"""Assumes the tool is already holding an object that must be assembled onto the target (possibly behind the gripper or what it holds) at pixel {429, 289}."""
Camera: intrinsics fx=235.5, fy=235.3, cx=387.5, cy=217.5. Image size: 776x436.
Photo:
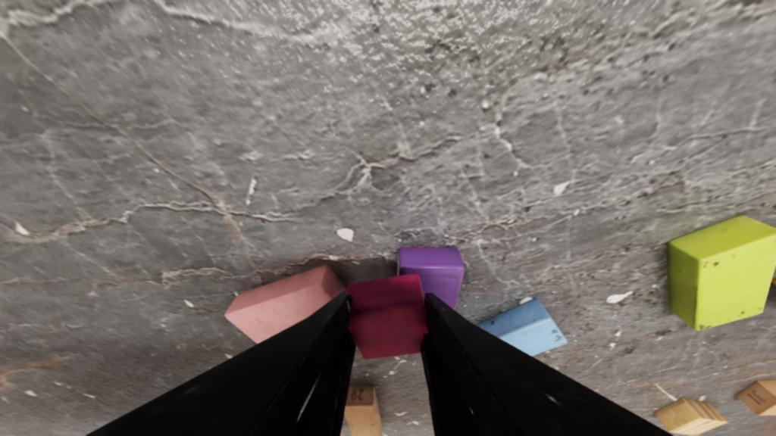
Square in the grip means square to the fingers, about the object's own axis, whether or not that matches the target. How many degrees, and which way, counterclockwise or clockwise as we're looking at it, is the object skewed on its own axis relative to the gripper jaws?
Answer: 12 degrees counterclockwise

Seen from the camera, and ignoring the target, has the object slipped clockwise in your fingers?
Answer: No

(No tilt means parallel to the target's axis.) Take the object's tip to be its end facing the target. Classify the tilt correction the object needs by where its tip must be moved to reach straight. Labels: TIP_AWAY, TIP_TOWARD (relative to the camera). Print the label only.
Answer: TIP_TOWARD

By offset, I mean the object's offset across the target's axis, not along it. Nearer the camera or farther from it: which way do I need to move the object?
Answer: Farther from it.

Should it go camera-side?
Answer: No.

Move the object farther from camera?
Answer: Yes

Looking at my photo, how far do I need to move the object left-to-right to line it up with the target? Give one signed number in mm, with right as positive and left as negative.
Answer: +18.6 mm

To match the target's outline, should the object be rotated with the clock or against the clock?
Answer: with

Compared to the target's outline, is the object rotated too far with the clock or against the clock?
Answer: against
